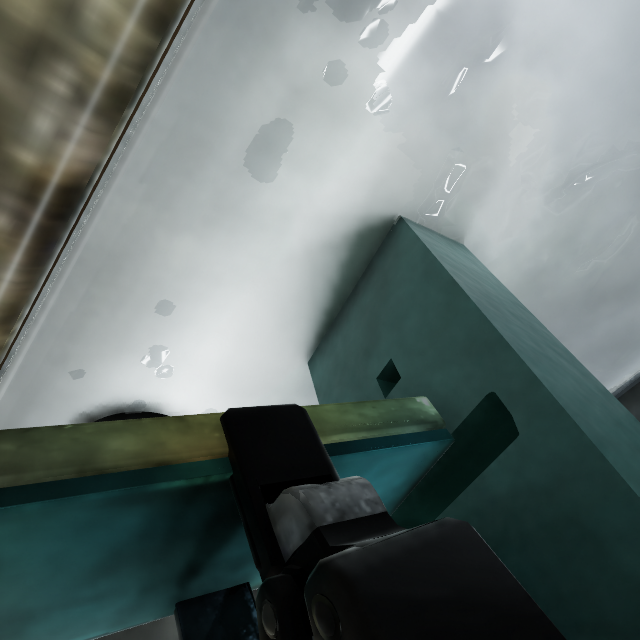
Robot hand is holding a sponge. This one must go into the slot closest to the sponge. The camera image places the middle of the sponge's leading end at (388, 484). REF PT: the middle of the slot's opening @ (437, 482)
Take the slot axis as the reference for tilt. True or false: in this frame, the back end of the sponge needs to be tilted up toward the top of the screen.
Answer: True

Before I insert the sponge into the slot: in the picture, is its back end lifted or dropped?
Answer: Dropped

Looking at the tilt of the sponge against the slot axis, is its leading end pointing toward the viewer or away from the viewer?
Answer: Away

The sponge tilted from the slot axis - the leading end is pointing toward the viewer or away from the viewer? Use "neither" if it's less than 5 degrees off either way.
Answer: neither

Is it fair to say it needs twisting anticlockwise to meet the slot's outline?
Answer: Yes

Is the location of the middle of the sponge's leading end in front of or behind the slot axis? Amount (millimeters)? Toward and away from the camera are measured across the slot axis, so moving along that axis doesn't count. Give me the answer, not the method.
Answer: Behind, 6 mm

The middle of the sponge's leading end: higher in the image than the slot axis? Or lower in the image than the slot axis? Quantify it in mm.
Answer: Lower, 3 mm

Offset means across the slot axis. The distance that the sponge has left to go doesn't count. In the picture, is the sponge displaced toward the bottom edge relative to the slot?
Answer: Yes
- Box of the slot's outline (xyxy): [373, 388, 523, 565]
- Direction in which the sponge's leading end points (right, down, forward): [0.84, 0.03, 0.54]
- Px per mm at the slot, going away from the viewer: 2.0
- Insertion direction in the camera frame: [0.86, 0.27, 0.43]
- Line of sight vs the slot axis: 47.1 degrees
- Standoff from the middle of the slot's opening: 16 mm
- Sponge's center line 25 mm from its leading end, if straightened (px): (327, 475)
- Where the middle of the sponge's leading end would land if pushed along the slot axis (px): (424, 489)
